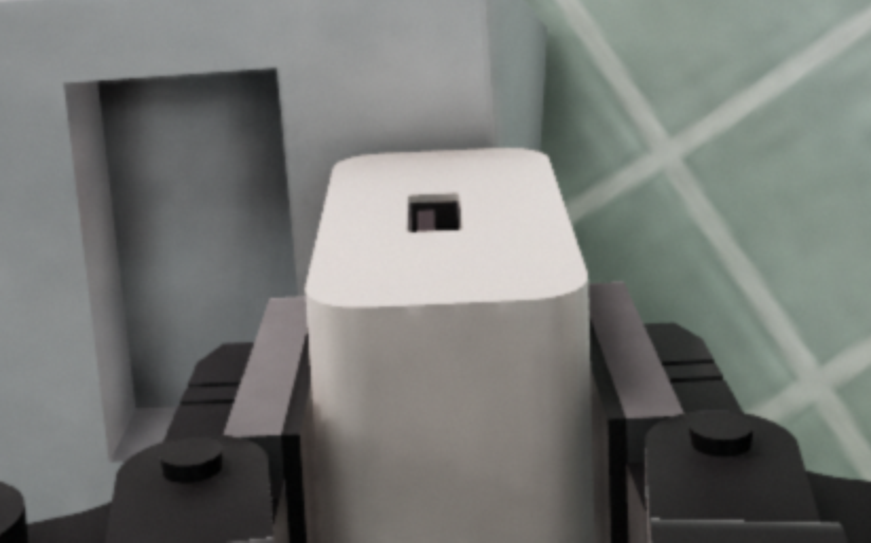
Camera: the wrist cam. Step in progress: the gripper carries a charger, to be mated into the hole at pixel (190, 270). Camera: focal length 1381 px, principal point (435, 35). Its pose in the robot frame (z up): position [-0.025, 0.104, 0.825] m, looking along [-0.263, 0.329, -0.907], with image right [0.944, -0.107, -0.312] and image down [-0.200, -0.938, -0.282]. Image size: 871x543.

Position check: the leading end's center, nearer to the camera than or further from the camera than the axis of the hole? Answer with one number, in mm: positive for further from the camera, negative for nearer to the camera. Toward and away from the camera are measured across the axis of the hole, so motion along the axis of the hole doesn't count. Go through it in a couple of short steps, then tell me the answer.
Leading end at (448, 340), hole at (190, 270)
Gap along the axis ≈ 0.9 mm
Pushed straight in, it lands at (448, 337)
Its miss has a component of 9.6 px further from the camera
Scale that way ≈ 7.6 px/mm
Offset = 9.6 / 7.6 = 1.3 mm
So: 1.3
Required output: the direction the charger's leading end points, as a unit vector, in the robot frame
[-0.23, 0.49, -0.84]
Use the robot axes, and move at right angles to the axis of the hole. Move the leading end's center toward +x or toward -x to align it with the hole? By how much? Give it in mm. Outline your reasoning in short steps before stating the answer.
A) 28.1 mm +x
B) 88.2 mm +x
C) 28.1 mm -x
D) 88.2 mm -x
Move to the right ≈ -33.4 mm, along [0.86, -0.30, -0.40]
Move further from the camera ≈ -1.3 mm, along [-0.45, -0.82, -0.35]
x: -33.4 × 0.86 + -1.3 × -0.45 = -28.1 mm
So: C
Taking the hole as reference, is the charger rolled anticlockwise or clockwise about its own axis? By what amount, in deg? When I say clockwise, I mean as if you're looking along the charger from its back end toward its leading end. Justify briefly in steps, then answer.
Across its leading end, its midline runs from (361, 344) to (536, 336)
Matched to the hole, that would run from (361, 346) to (536, 333)
So it's rolled about 2° clockwise
So: Clockwise, 2°
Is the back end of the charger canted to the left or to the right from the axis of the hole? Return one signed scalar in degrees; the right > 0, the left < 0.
1
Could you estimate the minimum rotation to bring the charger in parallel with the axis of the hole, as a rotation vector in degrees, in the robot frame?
[-1, 0, 0]
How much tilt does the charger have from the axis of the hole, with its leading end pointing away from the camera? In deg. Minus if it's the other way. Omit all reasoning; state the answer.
-1
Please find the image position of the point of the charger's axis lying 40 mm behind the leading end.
(456, 504)
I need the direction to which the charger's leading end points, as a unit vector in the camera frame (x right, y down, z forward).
[-0.01, -0.18, 0.98]
